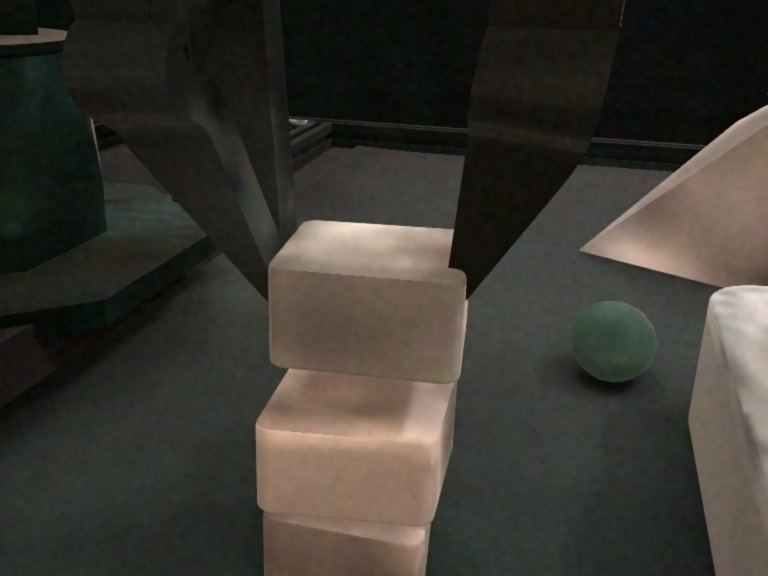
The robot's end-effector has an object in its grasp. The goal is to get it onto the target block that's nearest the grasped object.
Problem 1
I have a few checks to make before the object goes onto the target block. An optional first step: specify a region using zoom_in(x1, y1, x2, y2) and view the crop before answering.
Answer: zoom_in(200, 100, 640, 540)
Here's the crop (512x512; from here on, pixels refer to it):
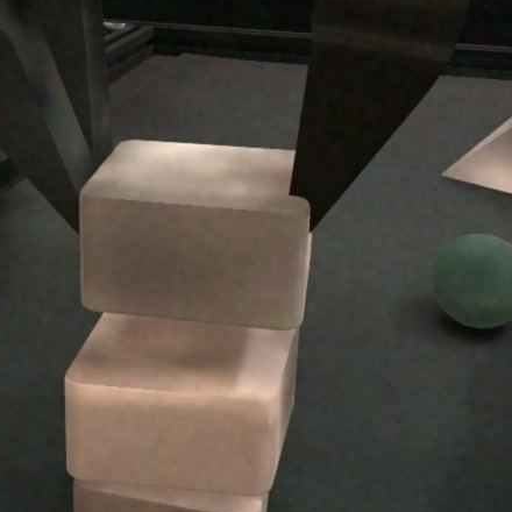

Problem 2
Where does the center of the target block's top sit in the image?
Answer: [190, 339]

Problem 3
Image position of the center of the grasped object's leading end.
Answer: [200, 281]

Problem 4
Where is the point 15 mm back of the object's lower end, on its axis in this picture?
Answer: [202, 205]

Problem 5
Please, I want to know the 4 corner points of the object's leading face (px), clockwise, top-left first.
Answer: [120, 239], [310, 252], [301, 334], [68, 315]

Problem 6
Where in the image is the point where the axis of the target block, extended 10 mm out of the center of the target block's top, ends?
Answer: [191, 293]

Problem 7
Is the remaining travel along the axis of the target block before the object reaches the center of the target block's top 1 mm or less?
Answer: no

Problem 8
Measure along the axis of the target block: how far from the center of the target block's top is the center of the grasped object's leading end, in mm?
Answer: 15.2 mm

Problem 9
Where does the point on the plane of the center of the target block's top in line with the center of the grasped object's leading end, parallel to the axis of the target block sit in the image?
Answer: [197, 353]

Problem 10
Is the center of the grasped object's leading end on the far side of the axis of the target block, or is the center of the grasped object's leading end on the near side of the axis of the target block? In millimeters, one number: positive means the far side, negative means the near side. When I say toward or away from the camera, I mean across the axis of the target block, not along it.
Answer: -6.0

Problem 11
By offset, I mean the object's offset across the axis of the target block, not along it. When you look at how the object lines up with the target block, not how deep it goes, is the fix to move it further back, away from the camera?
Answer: Yes

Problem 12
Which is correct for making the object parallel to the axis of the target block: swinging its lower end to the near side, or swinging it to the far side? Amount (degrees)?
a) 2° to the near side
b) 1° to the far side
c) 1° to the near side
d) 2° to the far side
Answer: d

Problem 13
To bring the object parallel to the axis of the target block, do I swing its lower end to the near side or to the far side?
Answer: far side

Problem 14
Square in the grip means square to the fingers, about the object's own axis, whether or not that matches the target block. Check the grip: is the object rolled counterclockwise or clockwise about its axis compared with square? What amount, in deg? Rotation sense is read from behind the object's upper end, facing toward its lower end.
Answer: 7° counterclockwise

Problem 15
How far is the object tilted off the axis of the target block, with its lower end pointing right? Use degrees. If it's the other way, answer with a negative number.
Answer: 0

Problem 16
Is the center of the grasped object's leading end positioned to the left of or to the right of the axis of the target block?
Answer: right

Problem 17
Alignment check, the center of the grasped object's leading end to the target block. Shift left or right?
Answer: left
